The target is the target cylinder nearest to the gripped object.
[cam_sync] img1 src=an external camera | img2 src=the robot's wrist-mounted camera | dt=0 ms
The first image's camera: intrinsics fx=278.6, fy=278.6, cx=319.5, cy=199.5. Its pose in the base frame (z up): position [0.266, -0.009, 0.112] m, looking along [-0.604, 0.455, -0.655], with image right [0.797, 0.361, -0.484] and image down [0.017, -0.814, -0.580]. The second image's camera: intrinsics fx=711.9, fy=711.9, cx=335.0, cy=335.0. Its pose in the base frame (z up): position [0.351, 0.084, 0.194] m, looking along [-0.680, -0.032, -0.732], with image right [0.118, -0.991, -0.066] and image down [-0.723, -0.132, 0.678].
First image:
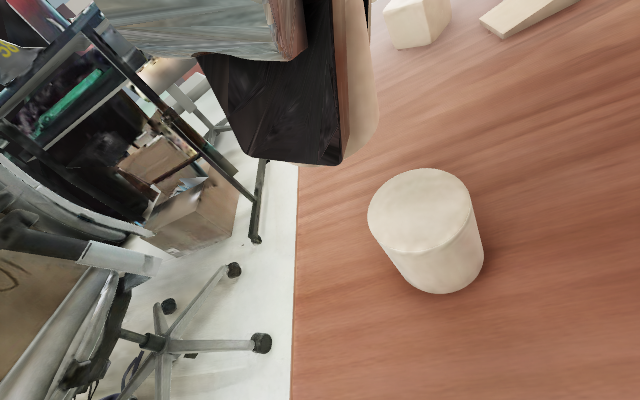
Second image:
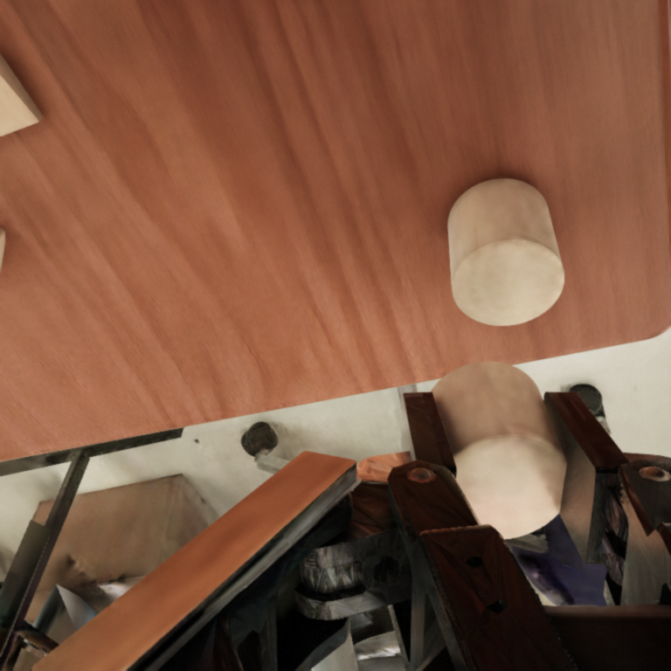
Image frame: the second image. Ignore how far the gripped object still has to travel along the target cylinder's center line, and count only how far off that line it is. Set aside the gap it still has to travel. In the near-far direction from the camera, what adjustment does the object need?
Move it nearer the camera.
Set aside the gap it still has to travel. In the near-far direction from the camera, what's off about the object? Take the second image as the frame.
It's too far from the camera.
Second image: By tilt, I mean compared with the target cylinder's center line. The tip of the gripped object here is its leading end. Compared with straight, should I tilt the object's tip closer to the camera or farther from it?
Closer to the camera.
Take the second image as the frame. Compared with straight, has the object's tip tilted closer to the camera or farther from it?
Farther from the camera.
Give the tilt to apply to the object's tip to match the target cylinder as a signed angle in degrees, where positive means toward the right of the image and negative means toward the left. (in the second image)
+6°
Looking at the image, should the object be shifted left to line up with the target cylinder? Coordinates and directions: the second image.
No
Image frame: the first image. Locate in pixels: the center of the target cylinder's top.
[414, 205]
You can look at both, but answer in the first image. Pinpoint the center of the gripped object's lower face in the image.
[323, 124]
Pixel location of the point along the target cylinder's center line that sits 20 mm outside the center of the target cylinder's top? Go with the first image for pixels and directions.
[391, 158]
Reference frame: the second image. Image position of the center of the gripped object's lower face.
[482, 410]
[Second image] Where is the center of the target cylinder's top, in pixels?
[507, 286]
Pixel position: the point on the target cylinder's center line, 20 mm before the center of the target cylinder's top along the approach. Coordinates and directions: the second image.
[516, 338]
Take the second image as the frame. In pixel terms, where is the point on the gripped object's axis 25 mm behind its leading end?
[501, 477]
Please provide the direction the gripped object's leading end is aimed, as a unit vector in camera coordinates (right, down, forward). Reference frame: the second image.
[0.01, -0.48, 0.87]
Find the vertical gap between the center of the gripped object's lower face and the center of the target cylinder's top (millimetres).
29.3 mm
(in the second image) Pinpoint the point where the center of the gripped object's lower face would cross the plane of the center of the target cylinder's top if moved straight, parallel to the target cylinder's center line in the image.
[473, 330]
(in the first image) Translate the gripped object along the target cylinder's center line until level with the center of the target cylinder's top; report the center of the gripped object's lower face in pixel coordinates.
[365, 192]
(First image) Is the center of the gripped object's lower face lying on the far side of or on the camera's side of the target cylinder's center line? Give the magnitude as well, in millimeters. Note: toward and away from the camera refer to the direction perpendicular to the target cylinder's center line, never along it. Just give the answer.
Far side, 14.0 mm
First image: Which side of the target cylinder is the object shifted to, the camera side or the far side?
The far side, 14.0 mm.
